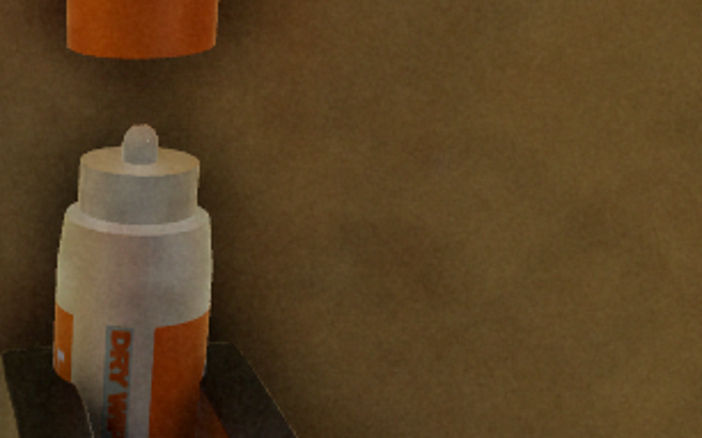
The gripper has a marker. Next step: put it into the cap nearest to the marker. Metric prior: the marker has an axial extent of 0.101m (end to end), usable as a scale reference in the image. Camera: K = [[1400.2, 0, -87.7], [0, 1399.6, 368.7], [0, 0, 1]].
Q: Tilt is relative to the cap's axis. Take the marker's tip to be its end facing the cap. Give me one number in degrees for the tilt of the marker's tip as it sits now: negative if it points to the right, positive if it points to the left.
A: -1.8°
